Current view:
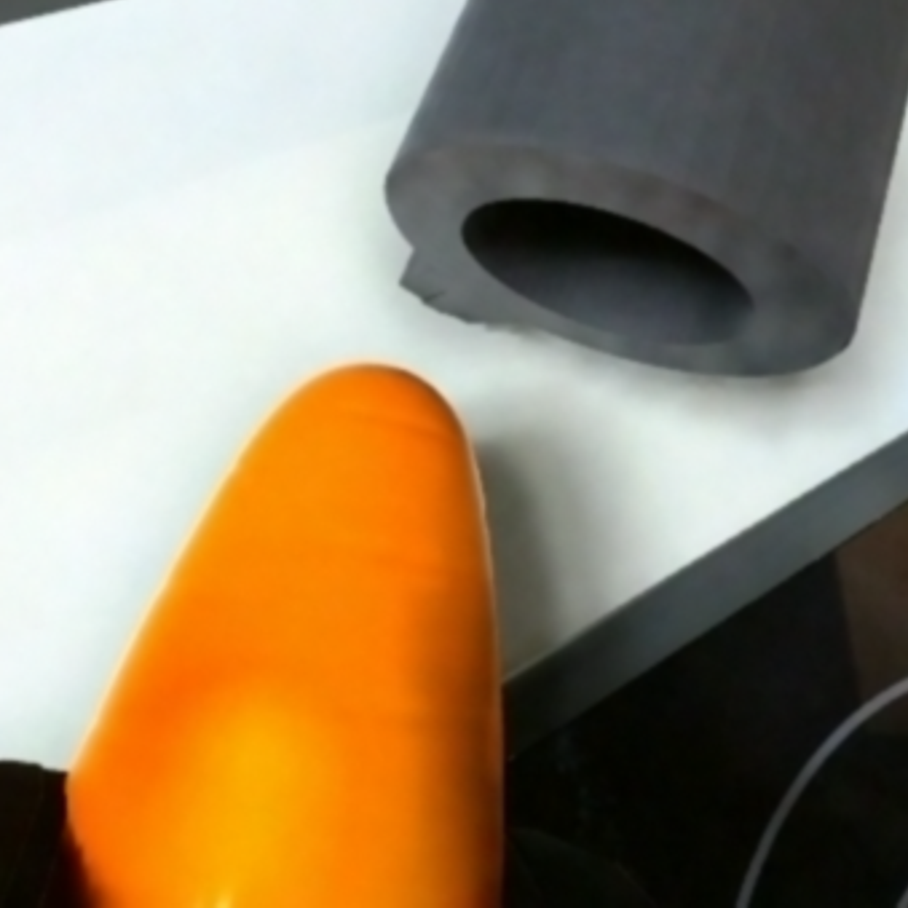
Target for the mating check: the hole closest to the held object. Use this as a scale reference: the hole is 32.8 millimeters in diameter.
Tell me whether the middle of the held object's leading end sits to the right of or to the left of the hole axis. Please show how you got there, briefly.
Leading end at [386, 369], hole at [601, 279]
Gap along the axis ≈ 18.0 mm
Pushed straight in, it lands at [450, 218]
Its miss has a component of 163.1 px left
Scale that way ≈ 9.2 px/mm
Offset = 163.1 / 9.2 = 17.7 mm
Answer: left

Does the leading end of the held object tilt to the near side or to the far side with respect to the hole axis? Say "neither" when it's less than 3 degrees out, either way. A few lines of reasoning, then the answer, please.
If it were straight, the held object would be seen about 79° from end-on
It's seen about 75° from end-on
Its back end leans 79 - 75 = 4° to the near side, so its leading end points to the far side
Answer: far side

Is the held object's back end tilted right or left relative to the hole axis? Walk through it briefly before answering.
Leading end at [386, 369]
30 mm back along its center line: [315, 691]
If it were straight, that would be at [259, 673]
The difference has a component of 60.7 px right
At about 11.16 px/mm, that's 60.7 / 11.16 = 5.4 mm
Its back end leans asin(5.4 / 30) = 10° that way, so its leading end points left
Answer: right

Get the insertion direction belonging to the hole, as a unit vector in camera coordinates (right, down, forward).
[0.35, -0.87, 0.34]

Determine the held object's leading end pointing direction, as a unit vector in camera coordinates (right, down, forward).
[0.17, -0.91, 0.39]
